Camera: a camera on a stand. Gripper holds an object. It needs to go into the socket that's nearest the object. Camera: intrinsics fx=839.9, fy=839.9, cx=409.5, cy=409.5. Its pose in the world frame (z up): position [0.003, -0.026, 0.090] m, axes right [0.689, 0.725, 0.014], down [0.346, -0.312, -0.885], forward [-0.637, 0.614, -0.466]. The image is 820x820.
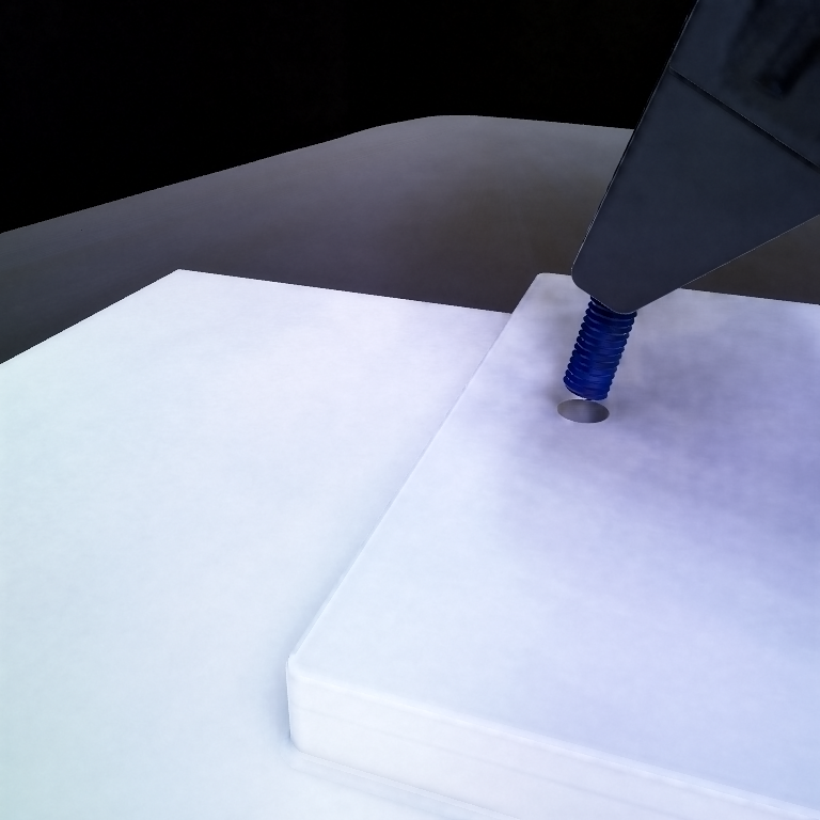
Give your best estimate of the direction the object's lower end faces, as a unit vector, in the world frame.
[-0.16, -0.10, -0.98]

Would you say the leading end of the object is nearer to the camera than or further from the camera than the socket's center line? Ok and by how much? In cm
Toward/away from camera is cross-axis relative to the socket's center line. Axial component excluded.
Nearer, 0.29 cm

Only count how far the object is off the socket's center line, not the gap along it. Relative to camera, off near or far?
Near

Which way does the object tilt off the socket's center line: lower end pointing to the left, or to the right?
Left

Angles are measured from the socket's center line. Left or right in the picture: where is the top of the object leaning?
Right

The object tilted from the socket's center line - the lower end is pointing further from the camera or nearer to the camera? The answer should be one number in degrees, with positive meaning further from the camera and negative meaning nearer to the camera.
0

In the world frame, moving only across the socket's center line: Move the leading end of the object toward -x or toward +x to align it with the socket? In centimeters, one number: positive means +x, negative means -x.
-0.14

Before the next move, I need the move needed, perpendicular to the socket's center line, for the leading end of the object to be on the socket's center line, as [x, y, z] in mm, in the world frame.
[-1.4, 2.5, 0.0]
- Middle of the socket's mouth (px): (582, 410)
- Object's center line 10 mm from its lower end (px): (602, 337)
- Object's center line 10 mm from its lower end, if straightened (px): (591, 334)
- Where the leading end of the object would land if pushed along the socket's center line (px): (581, 417)
